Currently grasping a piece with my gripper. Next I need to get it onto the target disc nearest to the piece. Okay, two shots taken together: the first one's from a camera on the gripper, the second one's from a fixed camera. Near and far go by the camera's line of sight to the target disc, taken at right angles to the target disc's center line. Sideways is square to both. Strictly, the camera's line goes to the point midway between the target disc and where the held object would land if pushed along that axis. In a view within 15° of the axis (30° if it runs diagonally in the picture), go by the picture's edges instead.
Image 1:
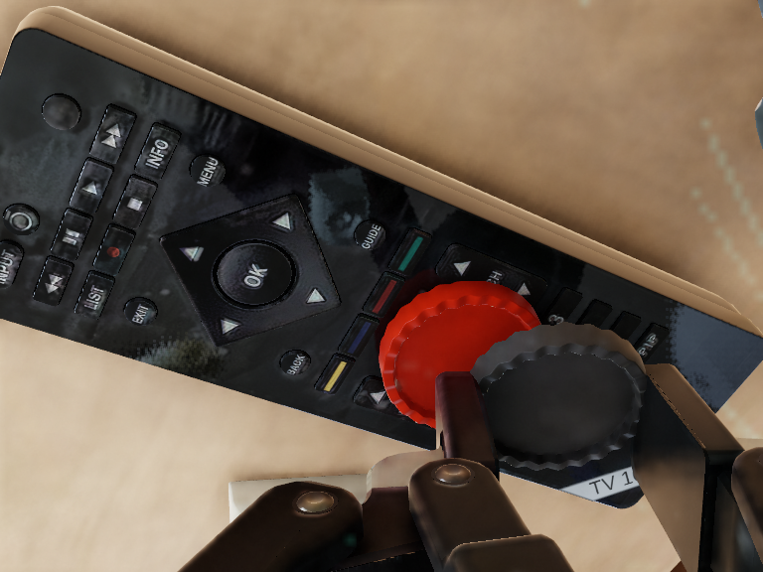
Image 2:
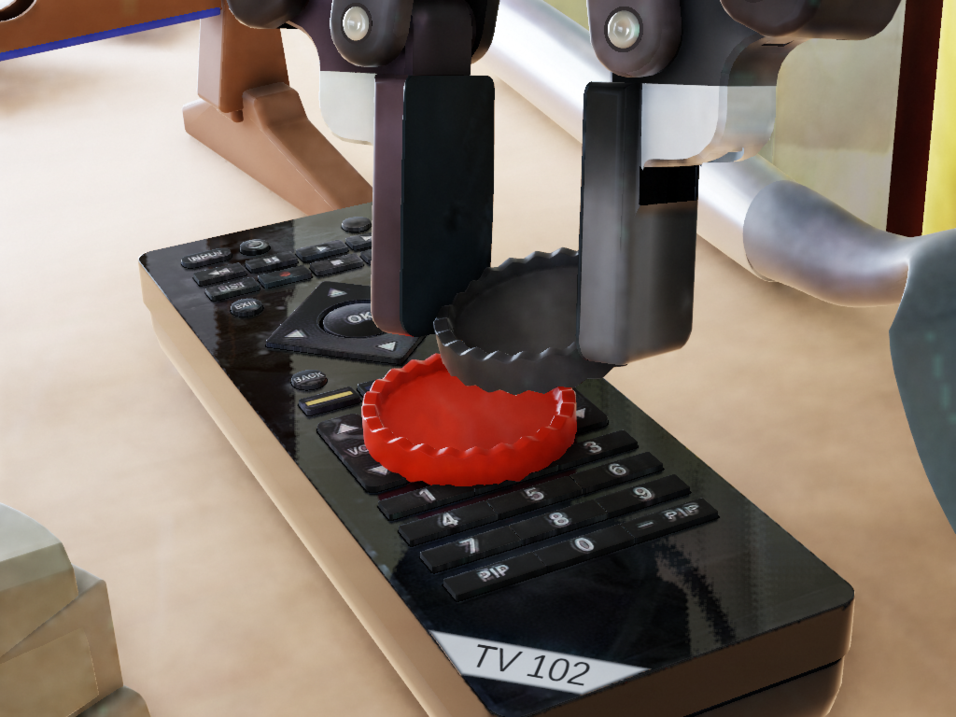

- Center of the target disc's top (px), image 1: (467, 367)
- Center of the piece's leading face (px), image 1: (552, 386)
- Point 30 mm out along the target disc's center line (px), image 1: (506, 478)
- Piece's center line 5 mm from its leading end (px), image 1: (557, 407)
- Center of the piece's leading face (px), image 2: (551, 336)
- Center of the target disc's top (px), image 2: (468, 398)
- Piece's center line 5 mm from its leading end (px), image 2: (544, 307)
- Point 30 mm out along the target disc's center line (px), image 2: (459, 218)
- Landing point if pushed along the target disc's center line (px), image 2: (552, 409)
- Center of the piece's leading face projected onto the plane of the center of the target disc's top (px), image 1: (533, 345)

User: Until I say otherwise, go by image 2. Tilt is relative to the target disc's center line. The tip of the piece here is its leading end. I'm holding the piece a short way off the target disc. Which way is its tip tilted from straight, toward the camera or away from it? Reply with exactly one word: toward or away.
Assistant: away

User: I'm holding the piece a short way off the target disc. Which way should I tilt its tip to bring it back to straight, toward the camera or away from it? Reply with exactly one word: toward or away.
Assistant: toward

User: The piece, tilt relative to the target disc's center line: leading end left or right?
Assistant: Right

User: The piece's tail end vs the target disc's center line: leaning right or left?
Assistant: Left

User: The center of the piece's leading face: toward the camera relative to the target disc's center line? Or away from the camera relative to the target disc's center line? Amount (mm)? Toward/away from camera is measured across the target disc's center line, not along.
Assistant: Toward, 4.5 mm

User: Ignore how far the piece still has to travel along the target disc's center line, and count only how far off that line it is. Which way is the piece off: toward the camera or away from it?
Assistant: Toward the camera, 4.5 mm.

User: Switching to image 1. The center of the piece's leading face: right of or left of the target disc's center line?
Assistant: Right

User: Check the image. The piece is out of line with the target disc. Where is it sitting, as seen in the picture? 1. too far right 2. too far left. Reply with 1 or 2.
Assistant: 1
